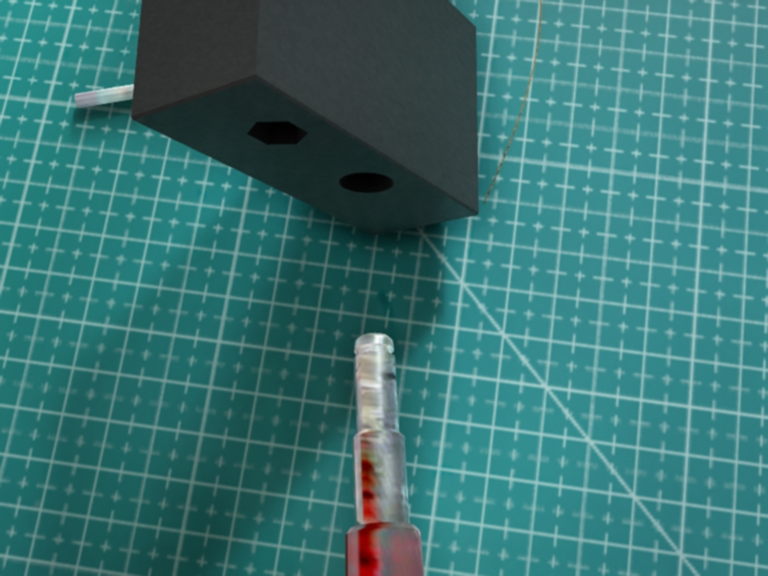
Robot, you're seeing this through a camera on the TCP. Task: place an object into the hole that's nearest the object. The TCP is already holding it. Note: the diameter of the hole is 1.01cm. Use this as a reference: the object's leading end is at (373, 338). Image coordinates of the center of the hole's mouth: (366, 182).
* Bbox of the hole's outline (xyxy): [339, 172, 393, 192]
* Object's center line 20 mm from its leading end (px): (378, 453)
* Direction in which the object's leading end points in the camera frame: [-0.05, -0.90, 0.43]
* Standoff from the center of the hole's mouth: 30.8 mm
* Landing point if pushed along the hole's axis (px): (376, 170)
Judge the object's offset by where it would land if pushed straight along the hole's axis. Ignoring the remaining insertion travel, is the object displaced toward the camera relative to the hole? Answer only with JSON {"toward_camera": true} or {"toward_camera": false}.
{"toward_camera": true}
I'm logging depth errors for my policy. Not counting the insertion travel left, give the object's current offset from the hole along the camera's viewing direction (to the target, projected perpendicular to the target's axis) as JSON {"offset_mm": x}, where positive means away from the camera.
{"offset_mm": -5.9}
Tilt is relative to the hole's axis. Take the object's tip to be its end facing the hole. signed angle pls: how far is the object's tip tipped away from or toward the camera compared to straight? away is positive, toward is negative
+11°
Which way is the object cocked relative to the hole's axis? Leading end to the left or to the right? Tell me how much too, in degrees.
3° left
